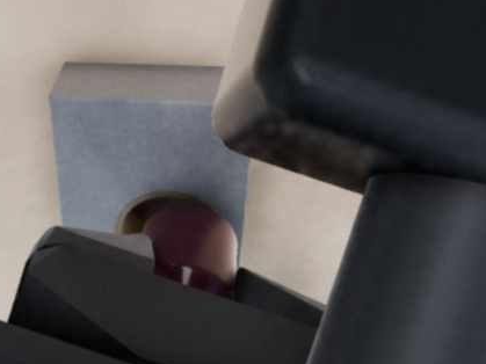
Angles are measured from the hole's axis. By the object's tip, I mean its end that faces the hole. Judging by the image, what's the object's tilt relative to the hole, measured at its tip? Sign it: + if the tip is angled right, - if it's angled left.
4°
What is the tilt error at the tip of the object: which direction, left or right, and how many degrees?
Right, 4°
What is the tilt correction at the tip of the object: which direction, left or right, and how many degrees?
Left, 4°
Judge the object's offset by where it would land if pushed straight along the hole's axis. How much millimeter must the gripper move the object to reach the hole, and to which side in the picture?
6.6 mm to the left
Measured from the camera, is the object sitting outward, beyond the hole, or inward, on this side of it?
Inward
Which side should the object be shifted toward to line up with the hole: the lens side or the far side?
the far side
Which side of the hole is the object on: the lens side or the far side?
the lens side
